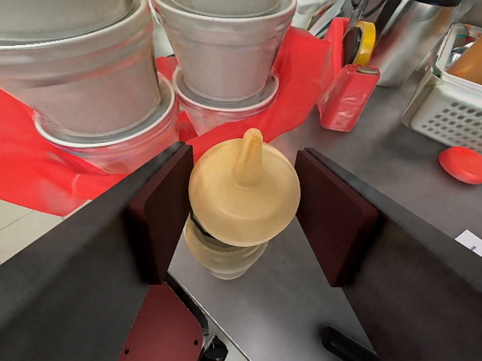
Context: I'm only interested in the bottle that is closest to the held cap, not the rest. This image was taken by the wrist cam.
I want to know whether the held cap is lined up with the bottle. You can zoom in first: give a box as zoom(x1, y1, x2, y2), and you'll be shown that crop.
zoom(140, 60, 340, 260)
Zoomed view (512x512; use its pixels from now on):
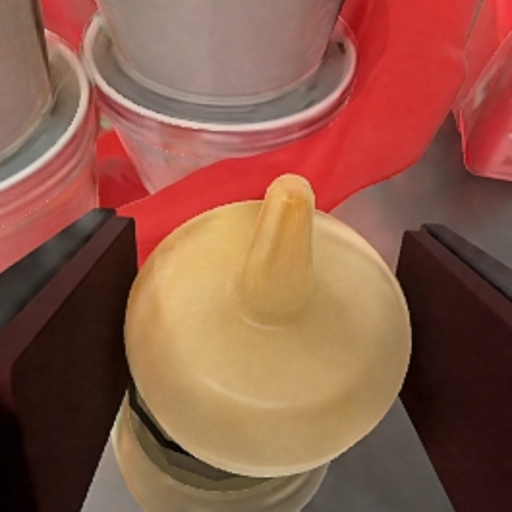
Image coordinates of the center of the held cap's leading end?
(264, 347)
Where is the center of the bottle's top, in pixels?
(225, 363)
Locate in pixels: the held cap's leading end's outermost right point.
(386, 354)
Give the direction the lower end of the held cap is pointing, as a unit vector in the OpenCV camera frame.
[-0.05, 0.43, 0.90]
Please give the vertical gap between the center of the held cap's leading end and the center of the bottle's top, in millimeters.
7.5
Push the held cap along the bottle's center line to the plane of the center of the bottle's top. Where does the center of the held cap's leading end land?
(261, 365)
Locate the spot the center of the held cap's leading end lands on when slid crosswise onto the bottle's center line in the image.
(225, 345)
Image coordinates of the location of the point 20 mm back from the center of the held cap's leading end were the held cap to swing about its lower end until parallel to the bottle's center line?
(273, 281)
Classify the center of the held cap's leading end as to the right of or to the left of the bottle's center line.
right
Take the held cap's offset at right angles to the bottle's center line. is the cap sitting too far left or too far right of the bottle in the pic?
too far right
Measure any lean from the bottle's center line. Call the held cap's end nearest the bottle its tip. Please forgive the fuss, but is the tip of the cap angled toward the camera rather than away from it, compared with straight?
No
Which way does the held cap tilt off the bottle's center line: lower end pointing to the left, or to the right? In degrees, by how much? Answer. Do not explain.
0°
